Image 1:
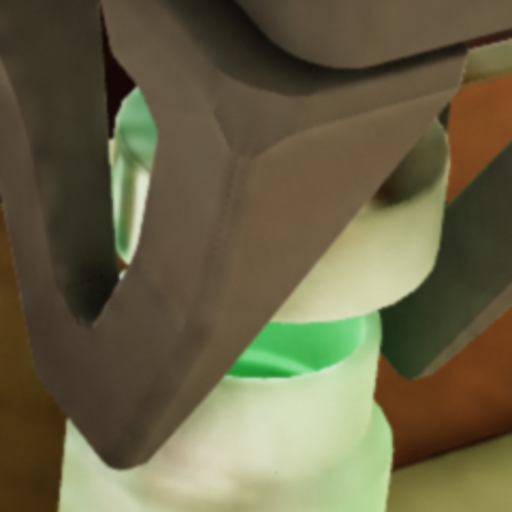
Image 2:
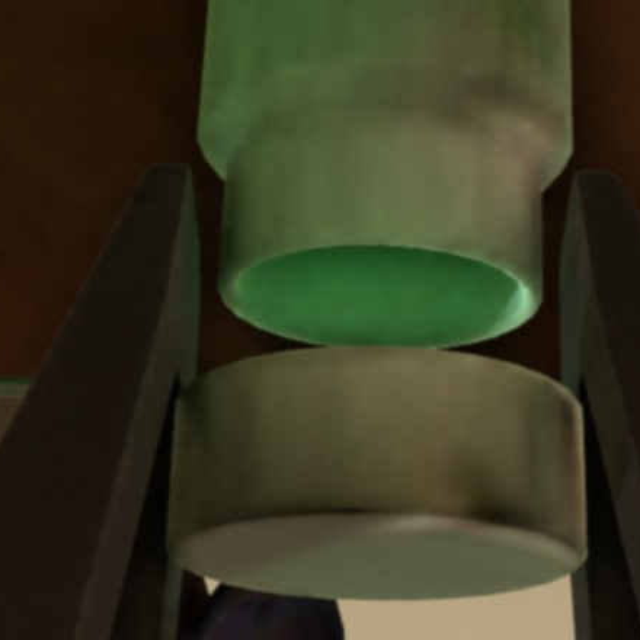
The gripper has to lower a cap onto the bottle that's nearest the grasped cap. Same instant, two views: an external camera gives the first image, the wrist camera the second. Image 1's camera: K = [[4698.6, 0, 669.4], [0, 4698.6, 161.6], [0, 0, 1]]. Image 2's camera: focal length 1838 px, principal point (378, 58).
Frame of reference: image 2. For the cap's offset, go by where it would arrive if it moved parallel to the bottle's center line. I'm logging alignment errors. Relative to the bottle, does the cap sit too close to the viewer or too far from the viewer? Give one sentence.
It sits too close to the viewer.
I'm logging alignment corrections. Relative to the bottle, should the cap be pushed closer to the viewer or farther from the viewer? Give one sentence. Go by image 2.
It should be pushed farther from the viewer.
